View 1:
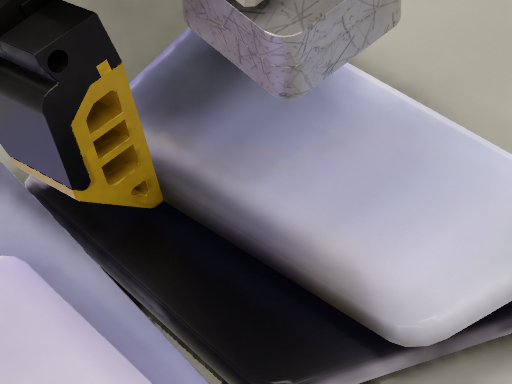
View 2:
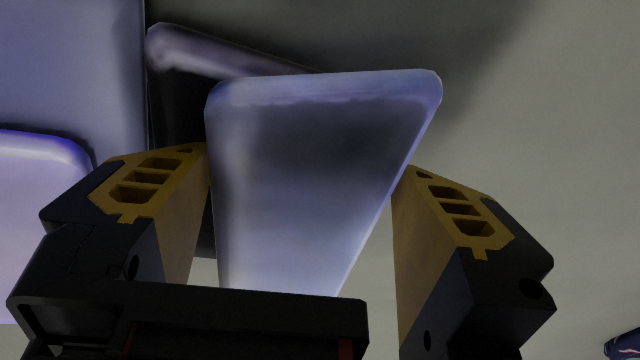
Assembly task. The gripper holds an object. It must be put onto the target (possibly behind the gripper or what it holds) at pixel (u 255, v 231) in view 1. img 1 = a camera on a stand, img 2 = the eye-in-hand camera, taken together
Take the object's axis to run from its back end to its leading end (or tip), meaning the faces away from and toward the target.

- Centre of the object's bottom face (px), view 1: (307, 177)
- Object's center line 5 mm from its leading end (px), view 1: (302, 163)
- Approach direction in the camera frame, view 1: [0.12, 0.82, 0.56]
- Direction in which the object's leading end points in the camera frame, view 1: [0.28, 0.75, 0.61]
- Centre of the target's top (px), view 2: (248, 191)
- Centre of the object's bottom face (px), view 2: (288, 217)
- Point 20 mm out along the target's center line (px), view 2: (250, 230)
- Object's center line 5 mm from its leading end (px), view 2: (287, 226)
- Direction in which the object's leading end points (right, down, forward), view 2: [0.03, -0.77, 0.64]
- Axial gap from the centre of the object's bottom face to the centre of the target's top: 11.8 mm
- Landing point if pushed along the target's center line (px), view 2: (285, 195)
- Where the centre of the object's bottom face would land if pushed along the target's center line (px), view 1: (311, 211)
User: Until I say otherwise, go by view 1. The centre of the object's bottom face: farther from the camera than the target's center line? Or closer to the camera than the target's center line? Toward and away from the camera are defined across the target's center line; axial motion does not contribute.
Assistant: Farther
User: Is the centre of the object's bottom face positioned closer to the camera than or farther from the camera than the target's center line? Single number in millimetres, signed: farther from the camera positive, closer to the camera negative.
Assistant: 5.9
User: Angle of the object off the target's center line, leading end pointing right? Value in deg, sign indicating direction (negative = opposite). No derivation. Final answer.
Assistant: 9
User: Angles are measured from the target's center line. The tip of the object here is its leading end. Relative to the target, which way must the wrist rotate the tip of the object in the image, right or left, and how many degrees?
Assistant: Left, 9 degrees
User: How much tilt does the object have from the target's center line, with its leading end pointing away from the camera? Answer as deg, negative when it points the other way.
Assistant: 4
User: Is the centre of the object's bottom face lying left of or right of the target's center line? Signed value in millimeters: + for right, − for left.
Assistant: 16.3
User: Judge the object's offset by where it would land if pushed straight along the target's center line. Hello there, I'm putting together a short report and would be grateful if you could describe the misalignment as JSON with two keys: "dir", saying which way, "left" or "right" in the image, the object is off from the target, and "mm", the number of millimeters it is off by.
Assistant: {"dir": "right", "mm": 16.3}
